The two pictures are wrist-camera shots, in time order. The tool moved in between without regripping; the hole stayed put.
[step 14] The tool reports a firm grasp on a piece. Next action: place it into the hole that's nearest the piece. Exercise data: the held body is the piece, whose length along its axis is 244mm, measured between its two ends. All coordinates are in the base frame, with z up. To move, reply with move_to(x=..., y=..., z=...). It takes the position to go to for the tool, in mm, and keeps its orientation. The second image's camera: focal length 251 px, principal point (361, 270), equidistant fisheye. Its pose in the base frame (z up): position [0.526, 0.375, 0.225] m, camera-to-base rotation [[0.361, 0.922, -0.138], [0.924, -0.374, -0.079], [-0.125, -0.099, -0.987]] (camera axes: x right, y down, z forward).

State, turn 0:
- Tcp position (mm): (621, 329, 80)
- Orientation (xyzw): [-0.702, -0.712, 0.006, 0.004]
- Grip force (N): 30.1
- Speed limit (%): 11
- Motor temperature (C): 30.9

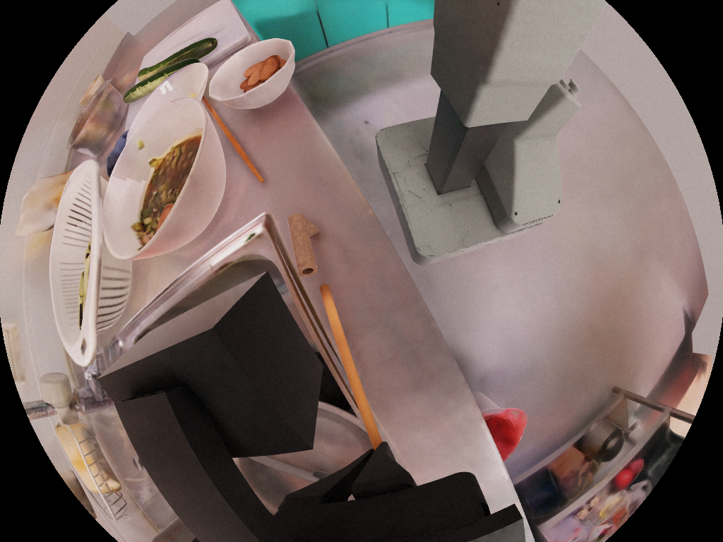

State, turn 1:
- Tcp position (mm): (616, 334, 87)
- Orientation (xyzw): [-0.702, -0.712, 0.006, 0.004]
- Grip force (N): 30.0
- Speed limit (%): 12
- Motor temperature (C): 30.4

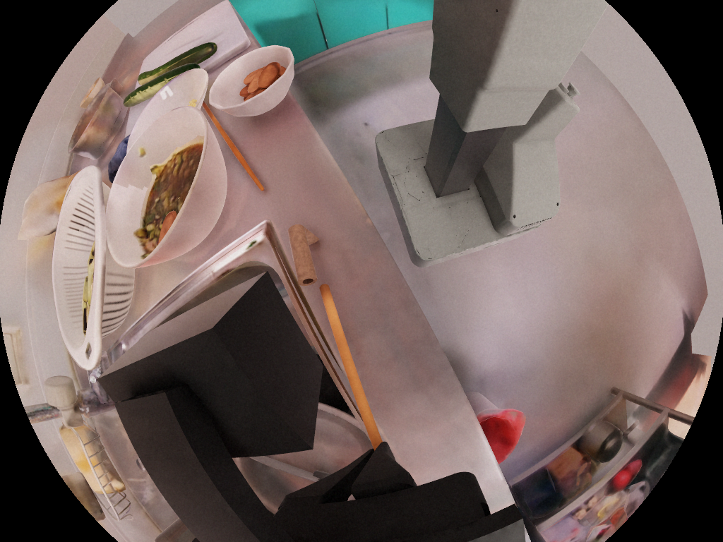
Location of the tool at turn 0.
(621, 329, 80)
